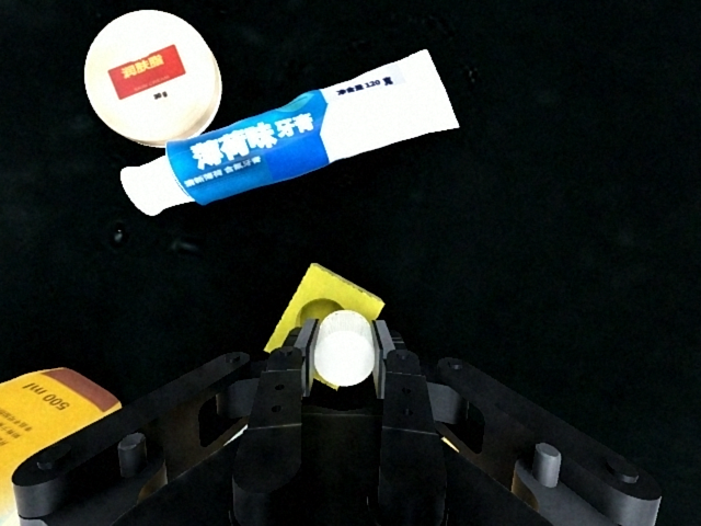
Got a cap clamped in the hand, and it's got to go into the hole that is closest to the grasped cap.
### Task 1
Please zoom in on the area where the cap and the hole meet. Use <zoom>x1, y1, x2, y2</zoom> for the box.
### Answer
<zoom>260, 230, 460, 430</zoom>
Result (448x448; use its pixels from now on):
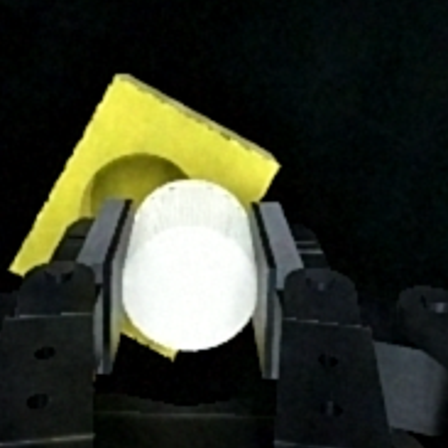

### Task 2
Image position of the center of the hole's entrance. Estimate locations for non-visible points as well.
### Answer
(140, 214)

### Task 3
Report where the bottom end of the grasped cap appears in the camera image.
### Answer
(191, 234)

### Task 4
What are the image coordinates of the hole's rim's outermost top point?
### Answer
(140, 153)

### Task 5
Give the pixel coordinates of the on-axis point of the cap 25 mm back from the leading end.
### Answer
(189, 291)

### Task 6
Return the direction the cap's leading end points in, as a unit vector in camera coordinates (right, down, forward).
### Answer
[-0.01, -0.23, 0.97]

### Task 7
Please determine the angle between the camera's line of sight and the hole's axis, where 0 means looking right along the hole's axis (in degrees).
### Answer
14°

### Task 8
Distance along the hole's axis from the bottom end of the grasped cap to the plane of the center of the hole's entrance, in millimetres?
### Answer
Hard to tell when looking along the axis: about 0 to 12 mm. A look from the side would settle it.

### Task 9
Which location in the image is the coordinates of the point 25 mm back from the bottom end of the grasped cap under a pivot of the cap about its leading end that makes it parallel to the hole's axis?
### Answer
(189, 266)

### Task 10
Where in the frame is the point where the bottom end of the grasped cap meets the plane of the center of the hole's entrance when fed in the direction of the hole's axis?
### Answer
(191, 228)

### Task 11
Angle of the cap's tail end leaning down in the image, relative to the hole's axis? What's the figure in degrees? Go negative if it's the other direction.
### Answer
12

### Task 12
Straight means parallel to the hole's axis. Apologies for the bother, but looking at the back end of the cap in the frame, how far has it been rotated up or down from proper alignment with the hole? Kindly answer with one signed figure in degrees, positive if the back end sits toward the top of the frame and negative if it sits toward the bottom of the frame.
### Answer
-12°

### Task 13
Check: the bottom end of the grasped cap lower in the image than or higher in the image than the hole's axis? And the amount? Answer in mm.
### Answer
Lower, 4 mm

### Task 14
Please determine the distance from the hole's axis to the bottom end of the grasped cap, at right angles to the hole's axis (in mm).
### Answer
14 mm
